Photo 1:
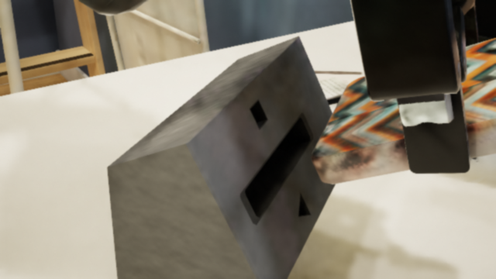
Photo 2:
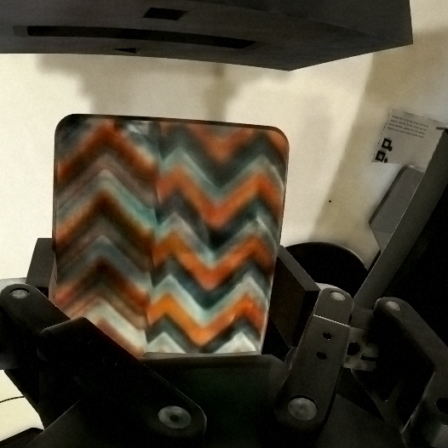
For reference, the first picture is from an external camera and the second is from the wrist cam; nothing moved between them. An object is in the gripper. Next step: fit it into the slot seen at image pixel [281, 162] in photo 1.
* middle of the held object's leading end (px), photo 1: [335, 128]
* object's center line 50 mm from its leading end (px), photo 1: [436, 103]
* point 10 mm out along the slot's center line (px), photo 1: [298, 158]
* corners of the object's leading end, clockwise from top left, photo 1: [347, 82], [357, 105], [320, 185], [307, 158]
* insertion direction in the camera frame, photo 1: [-0.82, 0.23, 0.52]
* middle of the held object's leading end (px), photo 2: [175, 118]
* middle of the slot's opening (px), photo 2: [144, 35]
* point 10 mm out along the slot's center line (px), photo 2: [144, 62]
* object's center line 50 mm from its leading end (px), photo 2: [166, 262]
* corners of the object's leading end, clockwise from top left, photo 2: [63, 112], [285, 127], [268, 127], [65, 114]
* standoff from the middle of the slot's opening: 29.9 mm
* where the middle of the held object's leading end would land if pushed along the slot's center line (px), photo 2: [175, 33]
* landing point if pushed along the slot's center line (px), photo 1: [282, 142]

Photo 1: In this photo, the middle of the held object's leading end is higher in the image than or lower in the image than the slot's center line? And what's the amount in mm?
higher, 9.5 mm

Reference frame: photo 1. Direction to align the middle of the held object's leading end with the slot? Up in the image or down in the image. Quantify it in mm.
down, 9.5 mm

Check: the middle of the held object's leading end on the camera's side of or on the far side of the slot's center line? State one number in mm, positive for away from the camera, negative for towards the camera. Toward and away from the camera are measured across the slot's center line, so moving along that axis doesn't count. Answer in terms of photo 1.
6.6

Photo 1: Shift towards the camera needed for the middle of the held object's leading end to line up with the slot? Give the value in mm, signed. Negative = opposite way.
6.6

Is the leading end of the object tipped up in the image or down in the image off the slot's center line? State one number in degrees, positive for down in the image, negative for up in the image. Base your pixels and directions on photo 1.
-1

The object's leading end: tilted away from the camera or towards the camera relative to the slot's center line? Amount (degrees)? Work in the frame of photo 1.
away, 1°

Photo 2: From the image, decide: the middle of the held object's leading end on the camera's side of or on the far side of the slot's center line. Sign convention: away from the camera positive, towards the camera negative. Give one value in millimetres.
-3.8
